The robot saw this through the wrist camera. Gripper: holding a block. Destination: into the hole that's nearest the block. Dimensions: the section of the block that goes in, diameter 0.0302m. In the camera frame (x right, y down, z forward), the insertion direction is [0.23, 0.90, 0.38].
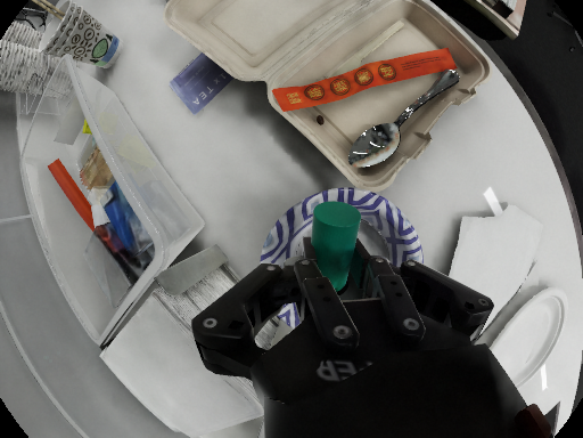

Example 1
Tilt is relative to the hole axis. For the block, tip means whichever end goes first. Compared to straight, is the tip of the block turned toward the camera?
No
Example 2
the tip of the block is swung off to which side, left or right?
left
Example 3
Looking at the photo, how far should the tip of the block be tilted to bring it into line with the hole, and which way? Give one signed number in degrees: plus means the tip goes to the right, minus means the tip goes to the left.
15°
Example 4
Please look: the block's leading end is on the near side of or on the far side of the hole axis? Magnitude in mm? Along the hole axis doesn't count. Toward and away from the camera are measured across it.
Near side, 0.4 mm
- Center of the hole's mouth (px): (328,285)
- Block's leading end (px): (327,278)
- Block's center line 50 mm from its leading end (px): (336,224)
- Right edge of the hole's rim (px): (348,280)
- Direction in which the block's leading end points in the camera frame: [-0.03, 0.84, 0.55]
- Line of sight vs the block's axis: 43°
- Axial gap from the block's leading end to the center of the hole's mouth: 7.2 mm
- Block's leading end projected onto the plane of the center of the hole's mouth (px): (328,285)
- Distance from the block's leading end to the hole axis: 0.4 mm
